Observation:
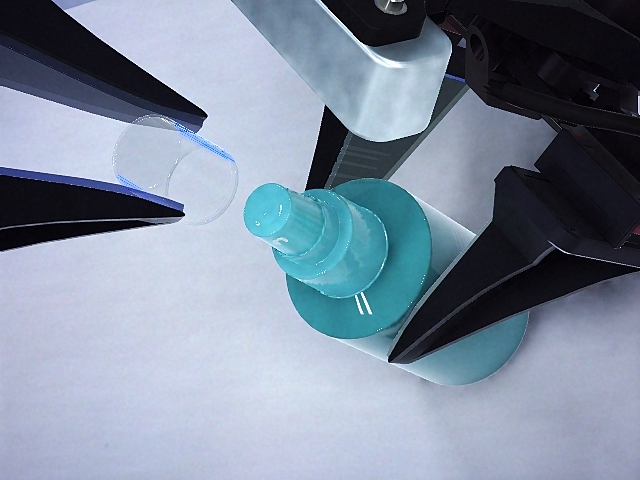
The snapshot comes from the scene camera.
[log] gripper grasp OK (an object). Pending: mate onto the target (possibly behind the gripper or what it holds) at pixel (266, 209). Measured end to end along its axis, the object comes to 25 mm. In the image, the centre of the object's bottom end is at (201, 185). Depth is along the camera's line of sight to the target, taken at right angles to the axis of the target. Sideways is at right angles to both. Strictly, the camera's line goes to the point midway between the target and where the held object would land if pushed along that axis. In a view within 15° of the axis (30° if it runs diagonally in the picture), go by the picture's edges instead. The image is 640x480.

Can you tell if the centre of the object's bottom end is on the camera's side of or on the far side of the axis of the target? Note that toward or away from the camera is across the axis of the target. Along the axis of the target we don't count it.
far side

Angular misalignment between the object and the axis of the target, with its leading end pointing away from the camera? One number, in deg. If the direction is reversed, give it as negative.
3.0

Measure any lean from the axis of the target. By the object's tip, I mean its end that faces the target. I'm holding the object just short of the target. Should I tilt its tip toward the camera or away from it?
Toward the camera.
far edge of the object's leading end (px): (172, 168)
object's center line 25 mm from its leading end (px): (145, 152)
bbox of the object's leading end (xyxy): [166, 145, 238, 225]
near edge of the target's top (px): (286, 220)
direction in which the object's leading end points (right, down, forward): [0.46, 0.27, 0.85]
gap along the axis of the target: 24.8 mm
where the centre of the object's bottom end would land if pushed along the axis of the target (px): (256, 214)
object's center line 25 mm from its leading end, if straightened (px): (141, 152)
